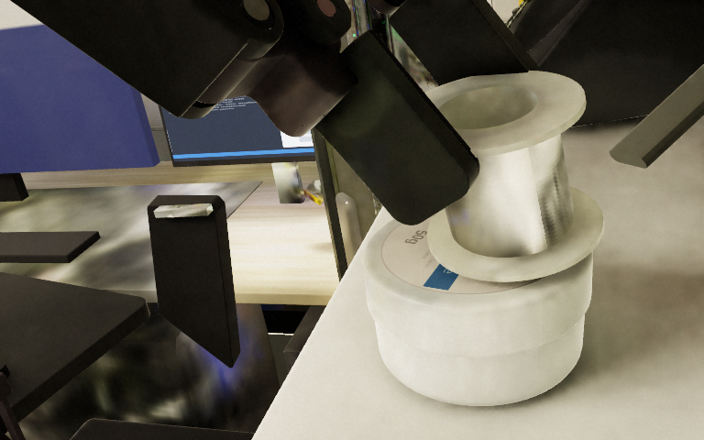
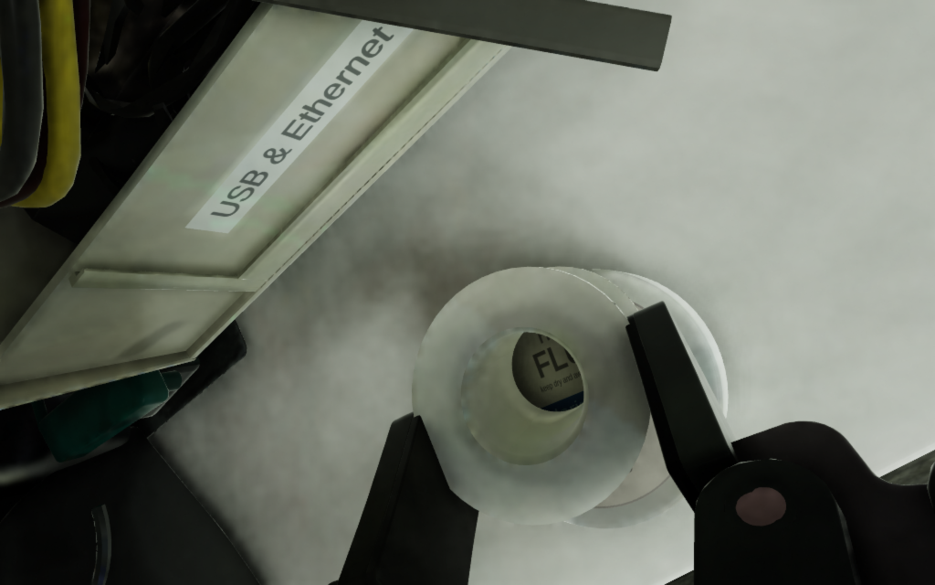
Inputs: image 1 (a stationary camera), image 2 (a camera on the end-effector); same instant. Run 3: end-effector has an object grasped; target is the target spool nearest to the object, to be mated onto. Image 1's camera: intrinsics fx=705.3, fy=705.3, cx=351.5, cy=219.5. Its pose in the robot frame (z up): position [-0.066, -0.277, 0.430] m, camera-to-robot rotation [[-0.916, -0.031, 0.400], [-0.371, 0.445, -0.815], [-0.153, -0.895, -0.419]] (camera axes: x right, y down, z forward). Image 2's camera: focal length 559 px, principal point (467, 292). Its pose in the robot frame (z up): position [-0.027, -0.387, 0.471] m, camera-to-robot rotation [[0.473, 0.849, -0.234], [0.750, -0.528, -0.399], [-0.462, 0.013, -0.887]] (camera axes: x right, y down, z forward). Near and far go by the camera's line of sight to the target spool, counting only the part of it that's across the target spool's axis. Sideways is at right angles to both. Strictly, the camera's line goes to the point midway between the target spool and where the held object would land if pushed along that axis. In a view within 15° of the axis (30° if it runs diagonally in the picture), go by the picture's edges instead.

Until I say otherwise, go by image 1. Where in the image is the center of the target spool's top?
(473, 242)

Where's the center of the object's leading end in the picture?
(512, 228)

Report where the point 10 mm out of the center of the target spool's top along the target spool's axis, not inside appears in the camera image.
(470, 206)

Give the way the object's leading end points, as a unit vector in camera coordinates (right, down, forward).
[0.25, 0.85, 0.47]

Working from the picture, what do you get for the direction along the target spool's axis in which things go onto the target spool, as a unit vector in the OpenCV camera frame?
[0.15, 0.89, 0.42]

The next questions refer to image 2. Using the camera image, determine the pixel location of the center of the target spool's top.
(585, 399)

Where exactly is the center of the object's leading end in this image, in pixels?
(555, 364)

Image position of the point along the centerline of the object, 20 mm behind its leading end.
(534, 378)

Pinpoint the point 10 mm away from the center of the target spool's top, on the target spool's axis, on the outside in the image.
(572, 407)

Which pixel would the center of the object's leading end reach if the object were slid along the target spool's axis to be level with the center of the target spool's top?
(561, 362)

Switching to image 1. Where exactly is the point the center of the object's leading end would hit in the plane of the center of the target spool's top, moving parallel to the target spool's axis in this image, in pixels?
(513, 243)

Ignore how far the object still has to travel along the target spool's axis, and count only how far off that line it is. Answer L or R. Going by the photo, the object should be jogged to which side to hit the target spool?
L

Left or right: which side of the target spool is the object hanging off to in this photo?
right

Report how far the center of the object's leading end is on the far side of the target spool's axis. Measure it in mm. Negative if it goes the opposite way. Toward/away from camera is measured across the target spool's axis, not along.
-1.8

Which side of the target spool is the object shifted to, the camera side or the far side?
The camera side, 1.8 mm.

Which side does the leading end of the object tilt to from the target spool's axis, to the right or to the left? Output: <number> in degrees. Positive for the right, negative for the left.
+5

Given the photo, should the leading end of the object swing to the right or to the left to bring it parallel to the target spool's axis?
Left

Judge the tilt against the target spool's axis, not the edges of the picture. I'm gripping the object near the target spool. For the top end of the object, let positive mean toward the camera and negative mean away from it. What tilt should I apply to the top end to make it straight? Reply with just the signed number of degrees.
-5

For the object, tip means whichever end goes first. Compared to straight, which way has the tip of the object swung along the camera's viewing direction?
Away from the camera
